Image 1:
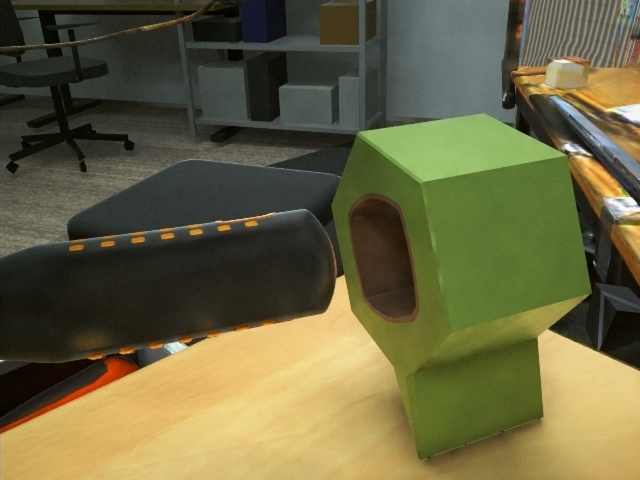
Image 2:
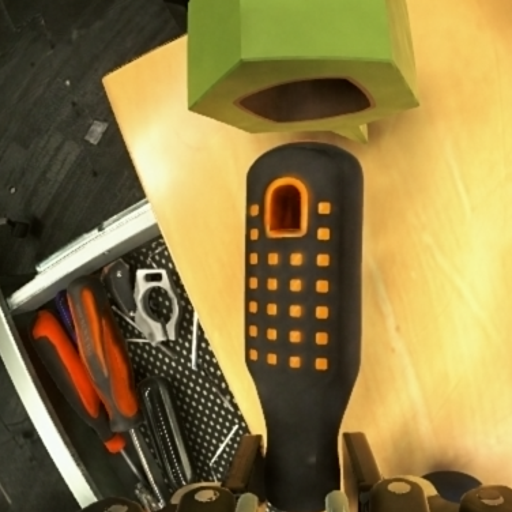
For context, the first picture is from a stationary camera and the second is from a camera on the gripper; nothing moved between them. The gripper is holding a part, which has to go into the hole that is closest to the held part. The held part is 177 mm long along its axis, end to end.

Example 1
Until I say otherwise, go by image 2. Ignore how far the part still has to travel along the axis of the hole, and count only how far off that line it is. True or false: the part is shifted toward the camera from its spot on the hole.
True

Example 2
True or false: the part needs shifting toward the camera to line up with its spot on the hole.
False

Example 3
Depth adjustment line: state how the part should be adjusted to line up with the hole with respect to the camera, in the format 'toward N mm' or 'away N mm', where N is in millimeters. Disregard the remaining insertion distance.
away 3 mm

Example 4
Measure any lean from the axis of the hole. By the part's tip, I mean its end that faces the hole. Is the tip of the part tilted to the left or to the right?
The tip is tilted to the right.

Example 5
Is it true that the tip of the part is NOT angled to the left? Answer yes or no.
yes

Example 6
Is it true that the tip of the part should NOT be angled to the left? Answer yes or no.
no
